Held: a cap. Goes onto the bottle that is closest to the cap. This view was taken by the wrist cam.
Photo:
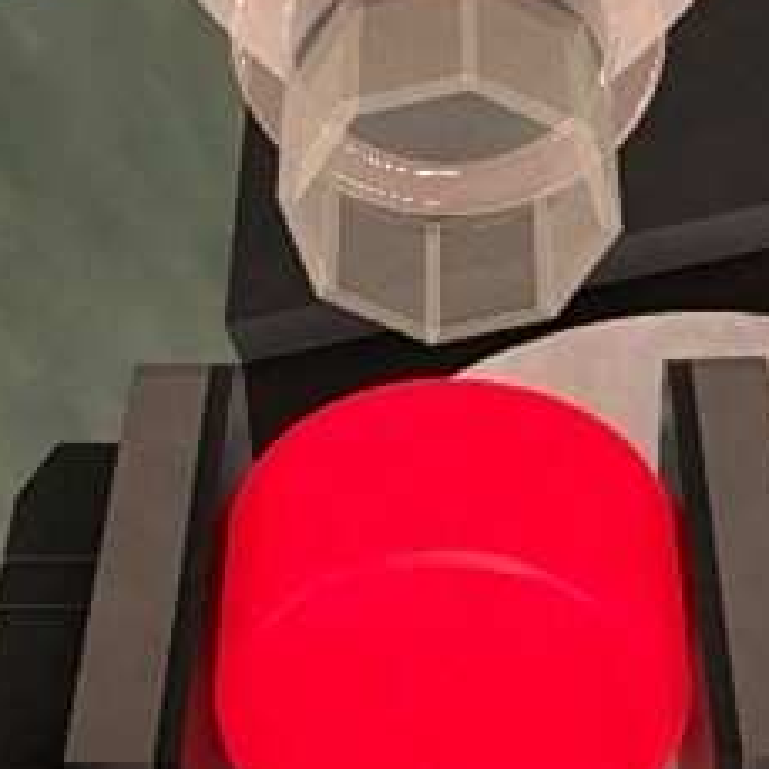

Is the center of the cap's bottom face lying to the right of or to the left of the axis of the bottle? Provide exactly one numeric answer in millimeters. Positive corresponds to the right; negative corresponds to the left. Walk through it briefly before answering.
Leading end at (452,534), bottle at (450,213)
Gap along the axis ≈ 22.4 mm
Pushed straight on, it lands at (452,316)
Its miss has a component of 2.6 px to the right
Scale that way ≈ 14.1 px/mm
Offset = 2.6 / 14.1 = 0.2 mm
Final answer: 0.2
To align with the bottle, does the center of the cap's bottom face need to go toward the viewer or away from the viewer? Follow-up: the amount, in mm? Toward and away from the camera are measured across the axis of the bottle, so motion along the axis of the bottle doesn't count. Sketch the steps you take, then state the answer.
Leading end at (452,534), bottle at (450,213)
Gap along the axis ≈ 22.4 mm
Pushed straight on, it lands at (452,316)
Its miss has a component of 102.5 px away from the viewer
Scale that way ≈ 10.99 px/mm
Offset = 102.5 / 10.99 = 9.3 mm
Final answer: Toward, 9.3 mm
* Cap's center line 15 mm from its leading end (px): (453,704)
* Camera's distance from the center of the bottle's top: 19.0 cm
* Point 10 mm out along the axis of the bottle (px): (450,305)
